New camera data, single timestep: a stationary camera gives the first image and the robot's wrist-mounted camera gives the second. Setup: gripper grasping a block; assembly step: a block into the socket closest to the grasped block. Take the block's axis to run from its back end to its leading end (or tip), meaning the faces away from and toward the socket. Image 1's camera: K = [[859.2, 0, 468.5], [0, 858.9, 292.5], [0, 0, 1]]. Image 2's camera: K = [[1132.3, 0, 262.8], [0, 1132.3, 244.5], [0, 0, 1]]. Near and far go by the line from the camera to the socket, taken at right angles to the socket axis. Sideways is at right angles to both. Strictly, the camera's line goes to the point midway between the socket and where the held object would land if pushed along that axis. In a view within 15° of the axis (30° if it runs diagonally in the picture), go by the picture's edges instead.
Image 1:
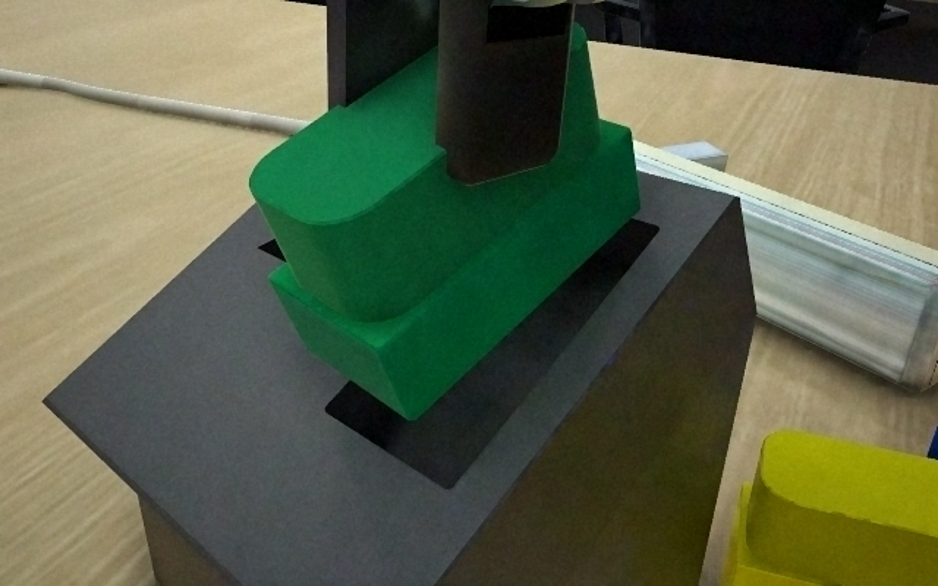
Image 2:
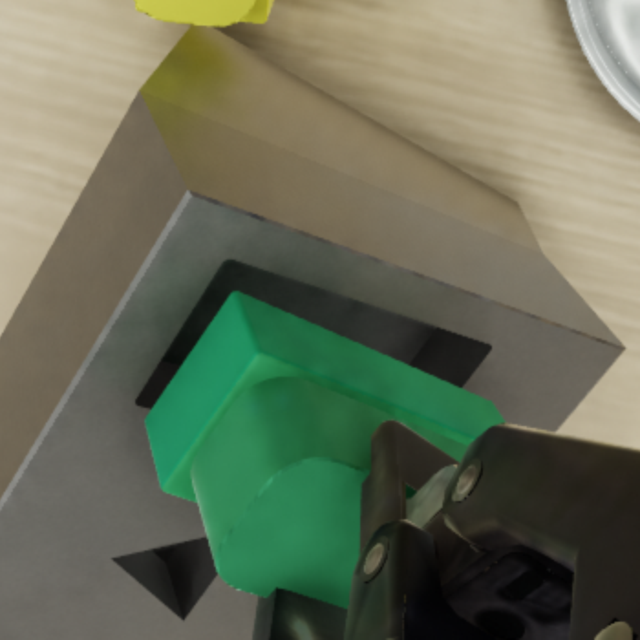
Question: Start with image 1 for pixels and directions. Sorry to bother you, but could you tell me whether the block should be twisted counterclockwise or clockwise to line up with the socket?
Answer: Counterclockwise
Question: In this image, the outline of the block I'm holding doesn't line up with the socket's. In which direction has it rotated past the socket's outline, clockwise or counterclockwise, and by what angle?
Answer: Clockwise, 3°.
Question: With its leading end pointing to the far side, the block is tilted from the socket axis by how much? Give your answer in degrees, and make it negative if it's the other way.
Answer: -1
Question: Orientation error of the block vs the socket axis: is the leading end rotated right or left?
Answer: Left
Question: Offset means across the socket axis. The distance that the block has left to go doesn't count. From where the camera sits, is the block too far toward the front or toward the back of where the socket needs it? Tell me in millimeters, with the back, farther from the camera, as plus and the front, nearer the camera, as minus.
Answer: +2.7 mm
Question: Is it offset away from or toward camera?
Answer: Away
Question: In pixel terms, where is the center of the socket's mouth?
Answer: (493, 318)
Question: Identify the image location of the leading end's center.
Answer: (476, 275)
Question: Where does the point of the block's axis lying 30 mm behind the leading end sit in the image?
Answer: (435, 146)
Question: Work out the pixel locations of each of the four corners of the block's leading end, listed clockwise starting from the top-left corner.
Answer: (303, 346), (525, 163), (643, 206), (412, 424)
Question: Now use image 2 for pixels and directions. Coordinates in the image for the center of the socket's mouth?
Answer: (322, 373)
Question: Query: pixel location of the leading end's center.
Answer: (326, 412)
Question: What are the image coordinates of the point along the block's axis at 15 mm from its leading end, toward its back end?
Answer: (350, 465)
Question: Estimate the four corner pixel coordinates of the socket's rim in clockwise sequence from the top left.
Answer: (226, 256), (494, 345), (400, 467), (132, 404)
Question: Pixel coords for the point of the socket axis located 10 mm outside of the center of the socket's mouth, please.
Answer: (341, 408)
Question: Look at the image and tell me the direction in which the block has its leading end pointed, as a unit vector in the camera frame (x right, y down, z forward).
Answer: [-0.24, -0.50, 0.83]
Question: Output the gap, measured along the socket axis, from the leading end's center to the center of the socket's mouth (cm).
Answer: 0.96 cm
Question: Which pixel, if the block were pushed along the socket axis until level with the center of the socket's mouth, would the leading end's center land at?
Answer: (309, 379)
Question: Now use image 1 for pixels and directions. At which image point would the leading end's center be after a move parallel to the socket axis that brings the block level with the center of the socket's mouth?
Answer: (492, 307)
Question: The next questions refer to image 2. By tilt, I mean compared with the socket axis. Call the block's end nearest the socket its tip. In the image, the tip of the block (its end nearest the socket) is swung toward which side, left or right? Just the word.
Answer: right
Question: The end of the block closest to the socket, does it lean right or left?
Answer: It leans right.
